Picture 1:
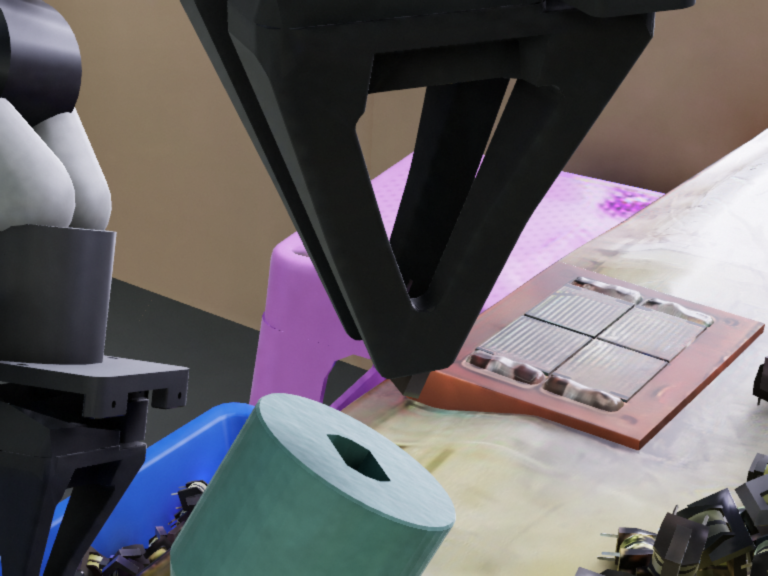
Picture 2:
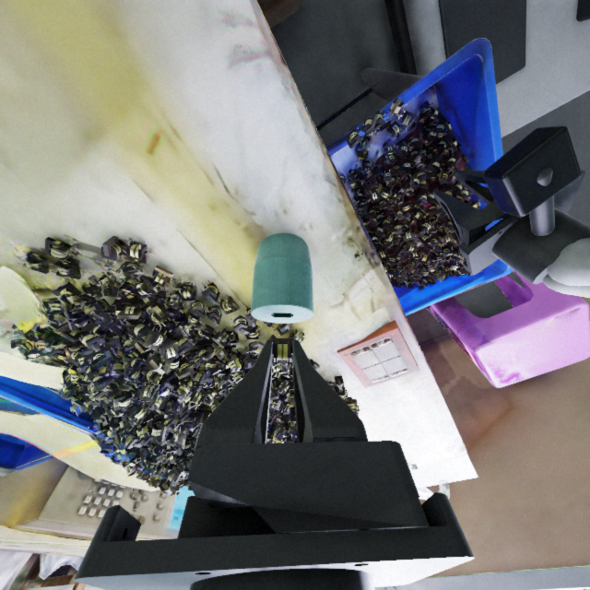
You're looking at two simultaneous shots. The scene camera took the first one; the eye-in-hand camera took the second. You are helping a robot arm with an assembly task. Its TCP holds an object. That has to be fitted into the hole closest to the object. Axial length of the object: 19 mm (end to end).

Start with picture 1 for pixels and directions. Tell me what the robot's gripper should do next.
Tilt the object's rear end 7° to the right and 4° away from the viewer, pivoting on its leading end. Shift the object 2 mm to the right. Then push it straight in.
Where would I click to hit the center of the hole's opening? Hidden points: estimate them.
(358, 457)
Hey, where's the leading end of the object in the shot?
(395, 378)
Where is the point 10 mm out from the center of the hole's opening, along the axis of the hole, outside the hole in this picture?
(384, 415)
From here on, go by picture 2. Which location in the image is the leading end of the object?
(282, 339)
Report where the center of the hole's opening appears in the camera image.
(282, 315)
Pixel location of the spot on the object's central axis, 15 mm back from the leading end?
(282, 361)
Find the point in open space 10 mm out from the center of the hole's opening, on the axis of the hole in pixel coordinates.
(281, 328)
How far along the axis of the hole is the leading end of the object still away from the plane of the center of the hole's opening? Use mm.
18 mm
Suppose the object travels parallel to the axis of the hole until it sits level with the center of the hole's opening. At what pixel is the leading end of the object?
(283, 314)
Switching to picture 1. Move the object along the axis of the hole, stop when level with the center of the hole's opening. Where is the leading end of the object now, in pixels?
(349, 452)
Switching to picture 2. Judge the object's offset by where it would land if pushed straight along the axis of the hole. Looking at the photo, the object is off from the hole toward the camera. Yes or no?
Yes
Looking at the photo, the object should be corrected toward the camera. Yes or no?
No
